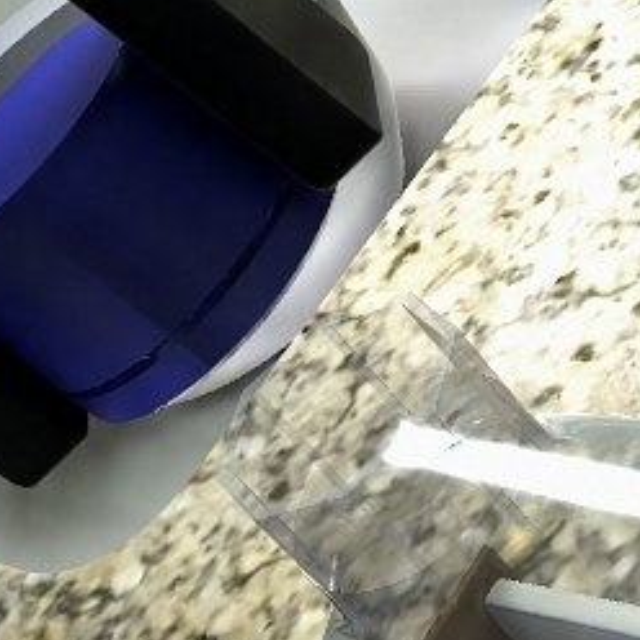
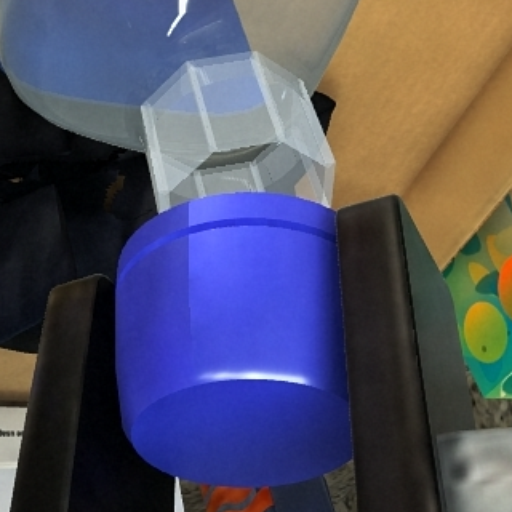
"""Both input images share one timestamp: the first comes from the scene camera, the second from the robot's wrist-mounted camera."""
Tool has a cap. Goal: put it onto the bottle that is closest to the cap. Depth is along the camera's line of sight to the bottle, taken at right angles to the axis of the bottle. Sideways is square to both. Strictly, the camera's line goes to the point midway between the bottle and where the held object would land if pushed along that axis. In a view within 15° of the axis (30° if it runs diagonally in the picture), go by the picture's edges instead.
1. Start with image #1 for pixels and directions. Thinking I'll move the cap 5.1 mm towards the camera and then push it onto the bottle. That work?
Not yet. Swing the cap's tail end 9° right and 8° towards the camera, pivoting on its leading end. Then make that move, and push it straight on.
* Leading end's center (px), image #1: [221, 276]
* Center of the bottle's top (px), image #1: [334, 400]
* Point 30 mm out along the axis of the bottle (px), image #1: [121, 172]
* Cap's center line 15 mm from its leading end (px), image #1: [85, 172]
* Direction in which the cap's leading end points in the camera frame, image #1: [0.63, 0.59, 0.51]
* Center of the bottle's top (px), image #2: [247, 201]
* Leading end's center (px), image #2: [246, 270]
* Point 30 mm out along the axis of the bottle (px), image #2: [305, 396]
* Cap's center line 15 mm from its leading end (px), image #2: [248, 382]
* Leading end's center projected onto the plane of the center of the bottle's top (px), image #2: [223, 186]
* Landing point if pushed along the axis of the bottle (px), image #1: [314, 377]
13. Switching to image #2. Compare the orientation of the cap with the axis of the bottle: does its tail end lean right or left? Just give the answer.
Left
